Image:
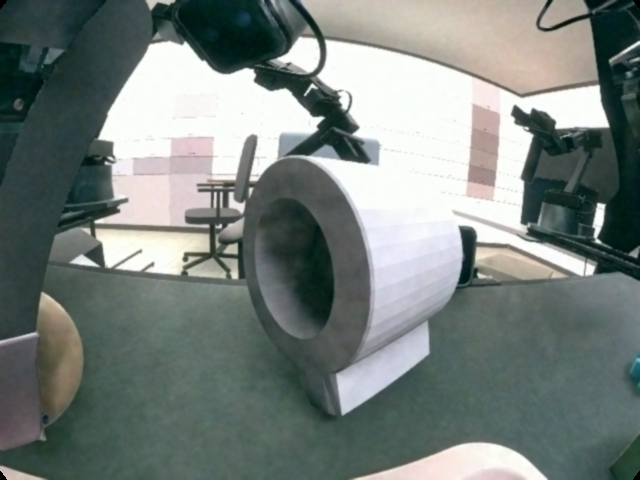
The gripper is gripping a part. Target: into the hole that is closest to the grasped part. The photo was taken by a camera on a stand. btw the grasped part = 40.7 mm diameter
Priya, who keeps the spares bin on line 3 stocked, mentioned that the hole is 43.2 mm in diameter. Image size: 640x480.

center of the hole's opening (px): (286, 269)
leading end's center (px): (77, 335)
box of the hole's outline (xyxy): [254, 197, 333, 338]
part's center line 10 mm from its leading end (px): (48, 345)
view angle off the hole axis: 59°
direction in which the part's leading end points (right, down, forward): [0.71, -0.24, 0.66]
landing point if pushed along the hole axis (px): (278, 296)
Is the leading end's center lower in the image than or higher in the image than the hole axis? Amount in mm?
7.9 mm lower
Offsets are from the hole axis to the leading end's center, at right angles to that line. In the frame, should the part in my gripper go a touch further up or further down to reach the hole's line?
up
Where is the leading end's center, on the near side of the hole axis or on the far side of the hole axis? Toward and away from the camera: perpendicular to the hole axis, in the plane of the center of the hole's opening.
far side
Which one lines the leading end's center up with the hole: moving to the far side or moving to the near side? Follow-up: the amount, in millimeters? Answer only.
8.4 mm to the near side
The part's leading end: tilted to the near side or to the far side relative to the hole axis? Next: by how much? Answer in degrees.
2° to the far side
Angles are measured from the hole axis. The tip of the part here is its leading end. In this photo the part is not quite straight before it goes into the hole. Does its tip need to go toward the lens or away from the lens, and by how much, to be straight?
Toward the lens, 2°
